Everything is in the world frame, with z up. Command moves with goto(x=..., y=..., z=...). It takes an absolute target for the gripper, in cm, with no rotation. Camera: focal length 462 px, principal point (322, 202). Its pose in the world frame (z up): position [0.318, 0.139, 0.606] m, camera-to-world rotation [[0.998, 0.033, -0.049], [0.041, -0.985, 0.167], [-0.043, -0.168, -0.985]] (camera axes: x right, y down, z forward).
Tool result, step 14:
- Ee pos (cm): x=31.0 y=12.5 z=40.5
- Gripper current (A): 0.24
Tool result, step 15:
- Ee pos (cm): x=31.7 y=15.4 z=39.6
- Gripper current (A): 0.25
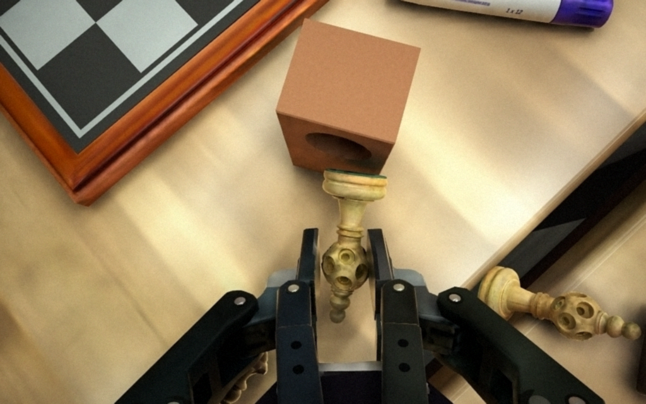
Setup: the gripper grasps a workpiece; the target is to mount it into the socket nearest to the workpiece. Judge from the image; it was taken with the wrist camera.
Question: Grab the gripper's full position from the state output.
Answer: x=31.7 y=15.4 z=39.6
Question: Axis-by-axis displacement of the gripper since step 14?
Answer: x=0.7 y=2.9 z=-0.9
